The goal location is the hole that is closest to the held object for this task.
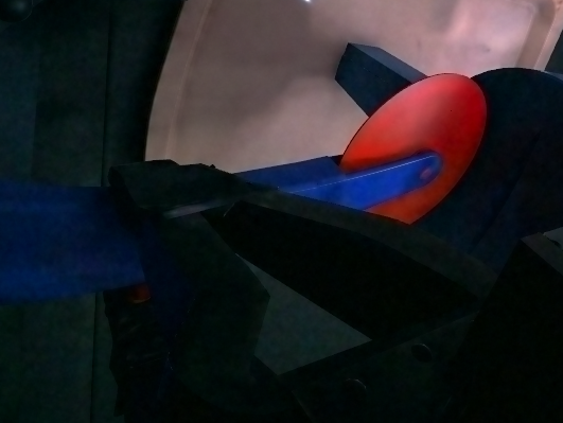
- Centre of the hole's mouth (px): (501, 197)
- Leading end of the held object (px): (476, 149)
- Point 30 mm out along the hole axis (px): (445, 204)
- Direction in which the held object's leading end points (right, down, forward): [0.75, -0.14, 0.65]
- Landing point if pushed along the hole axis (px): (482, 149)
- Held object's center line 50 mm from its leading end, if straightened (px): (371, 151)
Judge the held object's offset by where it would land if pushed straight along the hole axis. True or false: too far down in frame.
False
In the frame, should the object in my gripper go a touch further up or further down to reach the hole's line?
down
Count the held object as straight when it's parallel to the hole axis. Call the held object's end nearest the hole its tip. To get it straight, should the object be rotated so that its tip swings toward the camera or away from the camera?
Away from the camera
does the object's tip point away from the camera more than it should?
no
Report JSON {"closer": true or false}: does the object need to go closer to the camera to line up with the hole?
{"closer": true}
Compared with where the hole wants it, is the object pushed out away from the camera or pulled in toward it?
Pushed out
